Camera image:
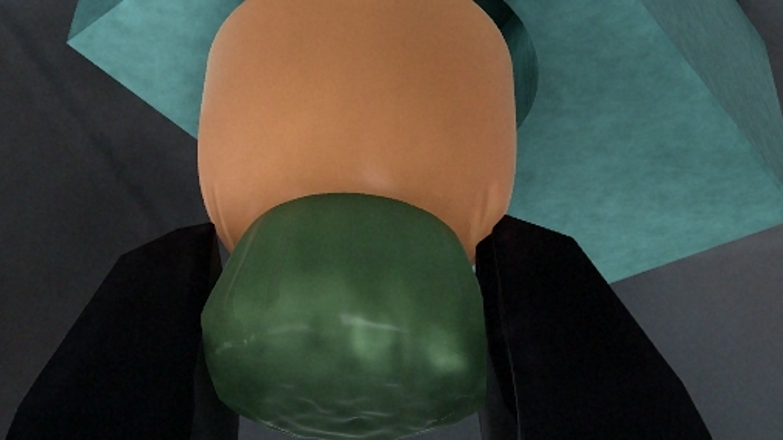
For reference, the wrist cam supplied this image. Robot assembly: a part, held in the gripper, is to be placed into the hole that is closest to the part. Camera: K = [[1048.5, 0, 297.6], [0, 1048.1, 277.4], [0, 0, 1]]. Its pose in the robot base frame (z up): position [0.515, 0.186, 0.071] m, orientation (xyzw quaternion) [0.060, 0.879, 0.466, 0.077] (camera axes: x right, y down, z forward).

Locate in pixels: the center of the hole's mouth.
(381, 83)

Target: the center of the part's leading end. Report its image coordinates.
(360, 76)

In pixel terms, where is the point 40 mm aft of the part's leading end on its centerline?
(344, 371)

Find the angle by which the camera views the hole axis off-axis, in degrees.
46 degrees

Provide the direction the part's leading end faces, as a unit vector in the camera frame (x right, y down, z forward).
[0.07, -0.87, 0.49]

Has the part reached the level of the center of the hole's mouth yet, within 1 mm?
No

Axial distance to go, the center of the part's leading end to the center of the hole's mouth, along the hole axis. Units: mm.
5 mm

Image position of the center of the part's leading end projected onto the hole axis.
(380, 109)

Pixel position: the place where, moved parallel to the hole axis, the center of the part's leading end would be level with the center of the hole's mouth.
(361, 49)

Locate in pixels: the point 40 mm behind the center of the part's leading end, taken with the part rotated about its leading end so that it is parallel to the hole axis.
(342, 358)

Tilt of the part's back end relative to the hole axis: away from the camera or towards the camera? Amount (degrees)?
Away, 4 degrees

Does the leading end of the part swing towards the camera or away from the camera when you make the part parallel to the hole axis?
Away

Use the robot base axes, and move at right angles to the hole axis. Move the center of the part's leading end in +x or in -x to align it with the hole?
-x

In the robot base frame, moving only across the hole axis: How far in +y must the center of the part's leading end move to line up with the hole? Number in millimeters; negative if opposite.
6

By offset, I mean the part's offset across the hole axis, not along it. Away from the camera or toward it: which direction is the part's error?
Toward the camera.

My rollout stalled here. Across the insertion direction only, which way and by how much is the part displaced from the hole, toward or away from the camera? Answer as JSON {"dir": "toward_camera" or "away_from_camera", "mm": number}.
{"dir": "toward_camera", "mm": 6}

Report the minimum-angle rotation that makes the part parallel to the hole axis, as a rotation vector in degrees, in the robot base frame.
[4, 0, 0]

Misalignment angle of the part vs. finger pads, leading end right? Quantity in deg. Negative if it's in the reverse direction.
4

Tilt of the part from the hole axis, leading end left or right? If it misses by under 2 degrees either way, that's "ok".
ok

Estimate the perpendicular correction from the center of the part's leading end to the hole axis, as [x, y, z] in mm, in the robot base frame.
[-1.8, 6.2, 0.0]

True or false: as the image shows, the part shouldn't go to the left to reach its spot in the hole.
True

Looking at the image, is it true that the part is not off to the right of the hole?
Yes

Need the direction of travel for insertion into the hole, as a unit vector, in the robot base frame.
[0.00, 0.00, -1.00]
